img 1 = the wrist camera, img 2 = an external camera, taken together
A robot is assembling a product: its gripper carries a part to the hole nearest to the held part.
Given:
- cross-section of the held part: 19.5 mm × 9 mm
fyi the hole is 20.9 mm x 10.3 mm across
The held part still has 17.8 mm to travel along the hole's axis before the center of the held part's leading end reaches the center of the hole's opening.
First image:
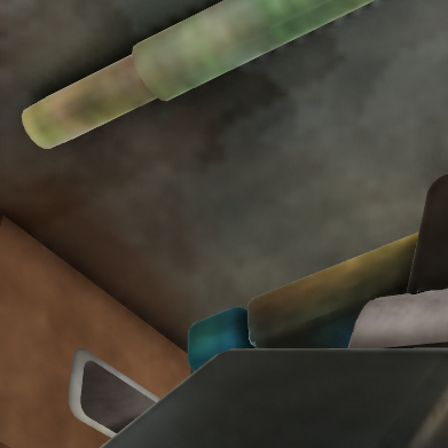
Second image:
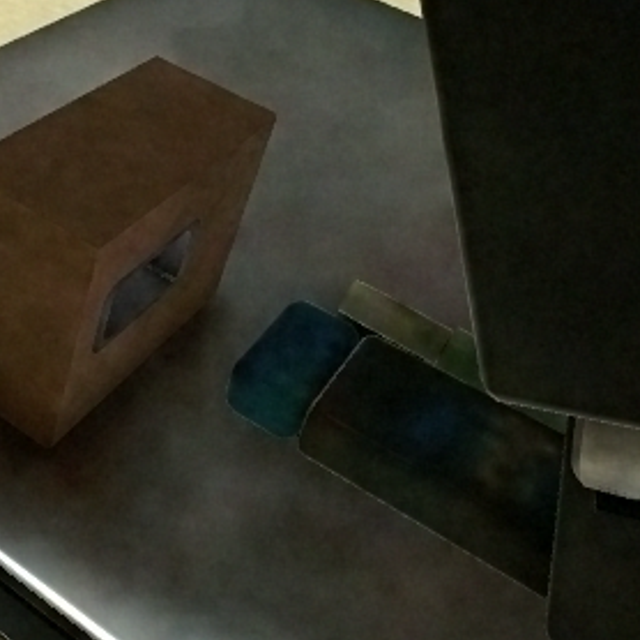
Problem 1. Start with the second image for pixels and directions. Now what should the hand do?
Twist the part 4° clockwise, as seen from its tail end. Then slide it straight in.
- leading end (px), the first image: (216, 369)
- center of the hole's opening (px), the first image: (125, 409)
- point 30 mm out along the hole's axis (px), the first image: (282, 342)
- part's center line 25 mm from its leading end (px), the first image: (353, 316)
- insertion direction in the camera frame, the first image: [-0.90, 0.40, 0.16]
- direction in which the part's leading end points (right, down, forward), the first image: [-0.91, 0.37, 0.17]
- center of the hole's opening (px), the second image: (148, 283)
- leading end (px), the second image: (256, 346)
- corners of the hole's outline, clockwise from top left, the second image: (115, 289), (193, 226), (176, 279), (100, 345)
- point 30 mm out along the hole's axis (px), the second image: (336, 394)
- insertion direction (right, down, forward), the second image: [-0.79, -0.47, 0.39]
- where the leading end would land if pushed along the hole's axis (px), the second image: (149, 283)
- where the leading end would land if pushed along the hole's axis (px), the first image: (124, 408)

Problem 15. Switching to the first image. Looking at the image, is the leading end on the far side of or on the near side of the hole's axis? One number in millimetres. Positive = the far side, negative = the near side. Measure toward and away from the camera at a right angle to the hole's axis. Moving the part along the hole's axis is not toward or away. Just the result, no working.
0
